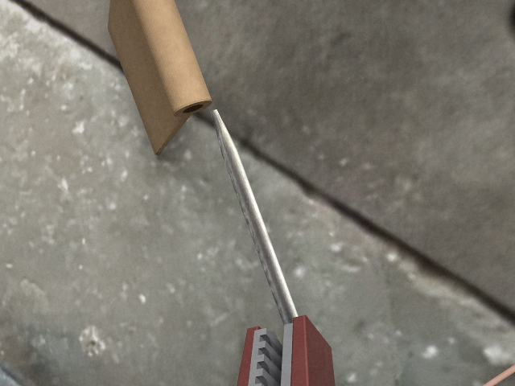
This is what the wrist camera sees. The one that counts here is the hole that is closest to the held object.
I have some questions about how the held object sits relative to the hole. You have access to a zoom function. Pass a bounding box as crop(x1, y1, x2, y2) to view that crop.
crop(150, 80, 270, 200)
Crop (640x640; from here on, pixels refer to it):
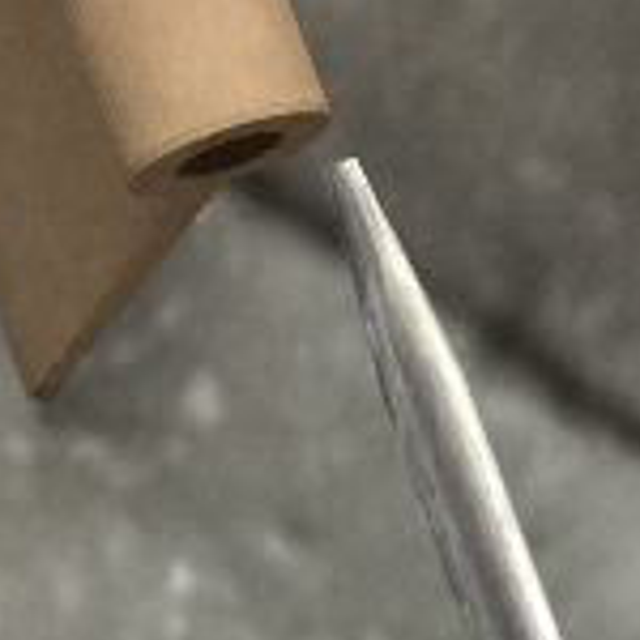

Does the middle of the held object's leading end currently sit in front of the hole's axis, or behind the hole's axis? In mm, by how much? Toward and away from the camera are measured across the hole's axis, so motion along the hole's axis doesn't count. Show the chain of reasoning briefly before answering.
Leading end at [341, 165], hole at [229, 155]
Gap along the axis ≈ 0.9 mm
Pushed straight in, it lands at [335, 151]
Its miss has a component of 32.8 px away from the viewer
Scale that way ≈ 3.95 px/mm
Offset = 32.8 / 3.95 = 8.3 mm
=> behind, 8.3 mm

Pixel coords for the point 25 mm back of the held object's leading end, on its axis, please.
[488, 566]

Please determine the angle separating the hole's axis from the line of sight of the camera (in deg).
77°

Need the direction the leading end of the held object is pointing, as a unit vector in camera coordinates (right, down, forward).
[-0.35, -0.94, 0.00]

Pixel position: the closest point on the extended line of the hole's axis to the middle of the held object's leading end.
[235, 170]

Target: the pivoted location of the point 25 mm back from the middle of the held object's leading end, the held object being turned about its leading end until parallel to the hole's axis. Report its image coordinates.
[490, 565]

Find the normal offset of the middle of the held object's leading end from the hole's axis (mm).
10.1 mm
